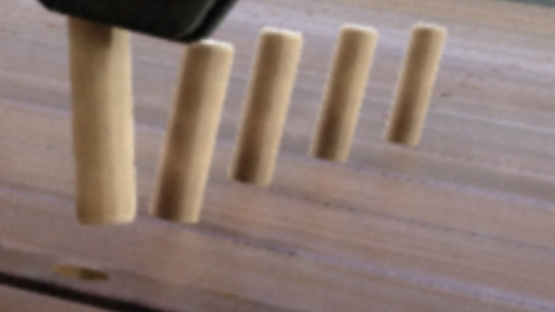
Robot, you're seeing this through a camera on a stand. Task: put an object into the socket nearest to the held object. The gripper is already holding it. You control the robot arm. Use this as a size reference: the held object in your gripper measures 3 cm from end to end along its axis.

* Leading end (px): (106, 223)
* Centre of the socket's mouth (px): (80, 272)
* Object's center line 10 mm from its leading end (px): (101, 115)
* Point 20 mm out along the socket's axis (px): (123, 52)
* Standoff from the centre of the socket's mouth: 4 mm
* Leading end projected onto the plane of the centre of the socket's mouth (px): (97, 265)
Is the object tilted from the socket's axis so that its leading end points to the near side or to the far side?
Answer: Near side
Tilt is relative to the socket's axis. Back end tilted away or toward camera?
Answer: away
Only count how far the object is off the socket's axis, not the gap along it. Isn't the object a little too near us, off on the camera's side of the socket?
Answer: No
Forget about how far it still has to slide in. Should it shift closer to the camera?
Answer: Yes
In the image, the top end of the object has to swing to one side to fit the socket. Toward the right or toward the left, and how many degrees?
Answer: Toward the right, 14°
